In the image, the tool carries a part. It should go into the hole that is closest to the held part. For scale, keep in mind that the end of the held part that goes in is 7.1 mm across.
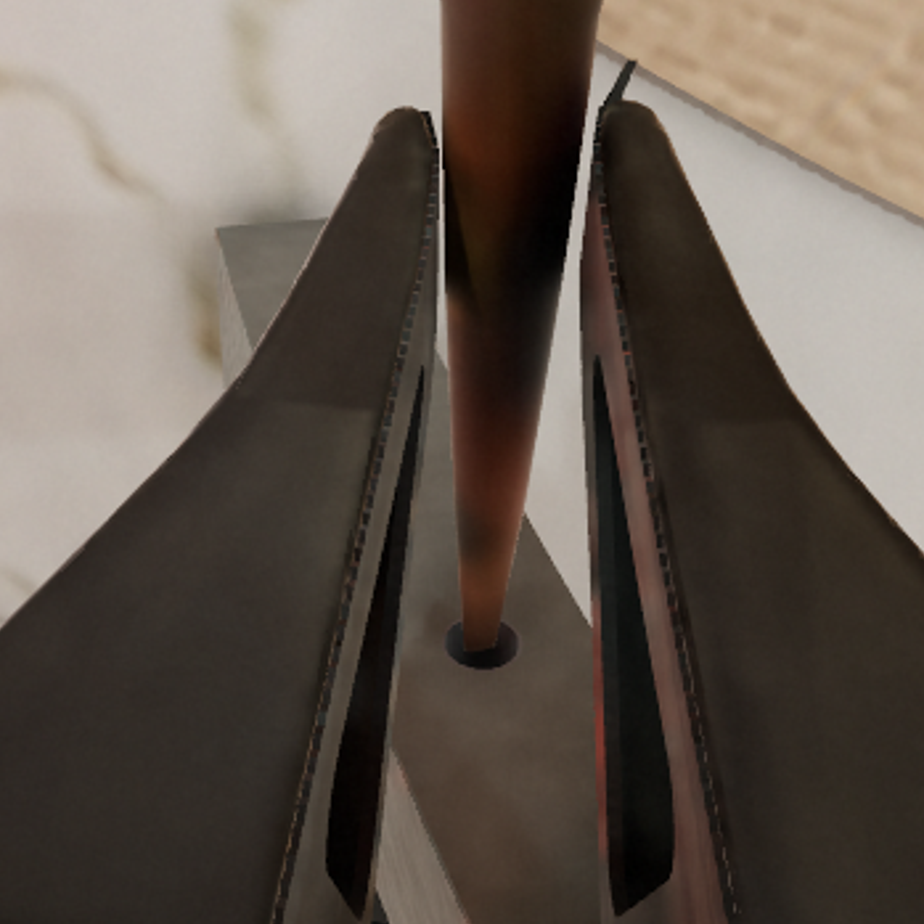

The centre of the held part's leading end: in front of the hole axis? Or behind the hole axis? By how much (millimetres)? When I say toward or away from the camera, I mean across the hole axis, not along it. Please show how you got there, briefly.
Leading end at [479, 648], hole at [481, 643]
Gap along the axis ≈ 1.5 mm
Pushed straight in, it lands at [479, 656]
Its miss has a component of 13.2 px toward the viewer
Scale that way ≈ 6.09 px/mm
Offset = 13.2 / 6.09 = 2.2 mm
So: 2.2 mm in front

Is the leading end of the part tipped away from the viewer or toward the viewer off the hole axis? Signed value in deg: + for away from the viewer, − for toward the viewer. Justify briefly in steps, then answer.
If it were straight, the part would be seen about 39° from end-on
It's seen about 27° from end-on
Its tail end leans 39 - 27 = 12° toward the viewer, so its leading end points away from the viewer
So: 12

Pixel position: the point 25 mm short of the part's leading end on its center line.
[487, 543]

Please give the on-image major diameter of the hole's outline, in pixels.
75

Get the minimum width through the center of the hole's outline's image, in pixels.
51

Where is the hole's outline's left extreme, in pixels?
[444, 640]

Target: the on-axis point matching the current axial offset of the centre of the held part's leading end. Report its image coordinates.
[482, 635]

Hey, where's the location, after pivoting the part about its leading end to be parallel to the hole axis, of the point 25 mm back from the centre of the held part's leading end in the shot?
[489, 507]
